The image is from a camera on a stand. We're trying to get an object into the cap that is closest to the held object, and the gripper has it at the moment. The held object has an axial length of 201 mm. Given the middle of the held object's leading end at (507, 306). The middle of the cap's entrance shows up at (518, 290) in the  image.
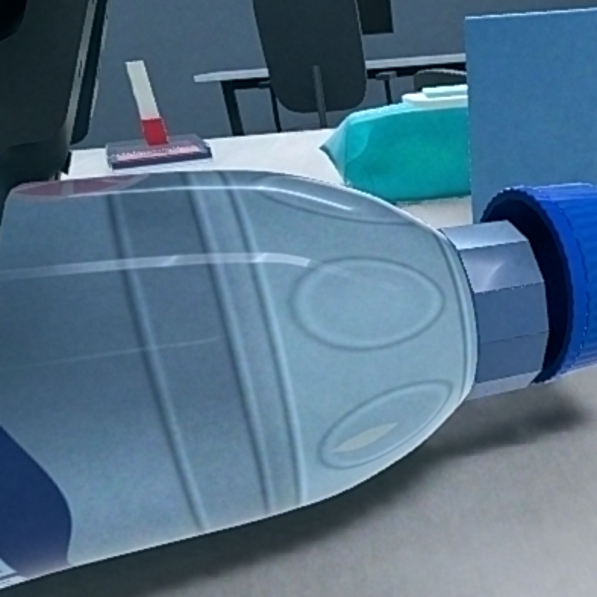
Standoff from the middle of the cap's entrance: 2.8 mm
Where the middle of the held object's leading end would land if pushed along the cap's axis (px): (518, 304)
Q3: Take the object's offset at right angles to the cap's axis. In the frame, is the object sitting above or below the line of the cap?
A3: Below
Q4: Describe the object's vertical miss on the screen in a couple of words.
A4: Too far down
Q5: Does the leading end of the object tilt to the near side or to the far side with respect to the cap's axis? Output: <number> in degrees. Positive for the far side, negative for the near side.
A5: -2.6
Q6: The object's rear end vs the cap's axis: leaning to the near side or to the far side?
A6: Far side
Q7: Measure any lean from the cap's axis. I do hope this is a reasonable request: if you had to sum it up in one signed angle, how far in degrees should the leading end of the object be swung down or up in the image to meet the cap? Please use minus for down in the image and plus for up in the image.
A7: +2.2°
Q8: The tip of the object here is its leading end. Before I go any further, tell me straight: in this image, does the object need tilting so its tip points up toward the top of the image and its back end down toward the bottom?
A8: Yes
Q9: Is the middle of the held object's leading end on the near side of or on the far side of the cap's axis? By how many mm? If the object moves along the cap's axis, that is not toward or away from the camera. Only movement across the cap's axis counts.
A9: 1.0 mm to the far side
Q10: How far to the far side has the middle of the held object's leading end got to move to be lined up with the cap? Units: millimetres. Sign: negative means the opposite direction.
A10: -1.0
